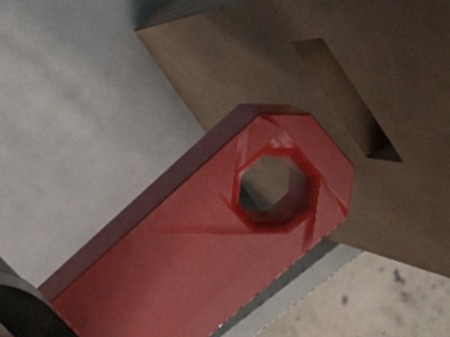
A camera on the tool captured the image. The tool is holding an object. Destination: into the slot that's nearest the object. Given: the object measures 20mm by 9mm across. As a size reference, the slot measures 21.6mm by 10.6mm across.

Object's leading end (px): (321, 134)
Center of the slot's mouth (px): (345, 101)
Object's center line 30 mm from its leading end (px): (157, 279)
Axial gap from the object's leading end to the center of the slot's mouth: 8 mm
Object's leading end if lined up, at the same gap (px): (303, 134)
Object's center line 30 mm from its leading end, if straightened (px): (149, 269)
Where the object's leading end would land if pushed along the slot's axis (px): (365, 100)
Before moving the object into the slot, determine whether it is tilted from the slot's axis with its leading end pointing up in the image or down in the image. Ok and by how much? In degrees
Up, 4°
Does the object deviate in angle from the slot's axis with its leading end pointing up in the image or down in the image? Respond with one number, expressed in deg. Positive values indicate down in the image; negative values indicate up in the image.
-4
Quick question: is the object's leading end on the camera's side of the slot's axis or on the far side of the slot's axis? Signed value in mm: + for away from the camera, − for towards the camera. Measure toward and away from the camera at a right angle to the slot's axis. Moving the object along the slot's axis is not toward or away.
-6
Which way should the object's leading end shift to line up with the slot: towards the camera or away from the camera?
Away
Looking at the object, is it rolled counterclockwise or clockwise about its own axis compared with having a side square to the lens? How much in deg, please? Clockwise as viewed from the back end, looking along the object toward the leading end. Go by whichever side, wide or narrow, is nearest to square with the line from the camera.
Clockwise, 22°
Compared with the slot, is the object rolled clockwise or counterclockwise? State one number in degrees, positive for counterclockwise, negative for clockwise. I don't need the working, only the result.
-3
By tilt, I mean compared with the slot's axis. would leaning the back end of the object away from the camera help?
no
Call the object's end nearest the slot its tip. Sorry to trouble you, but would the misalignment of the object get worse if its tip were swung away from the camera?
No
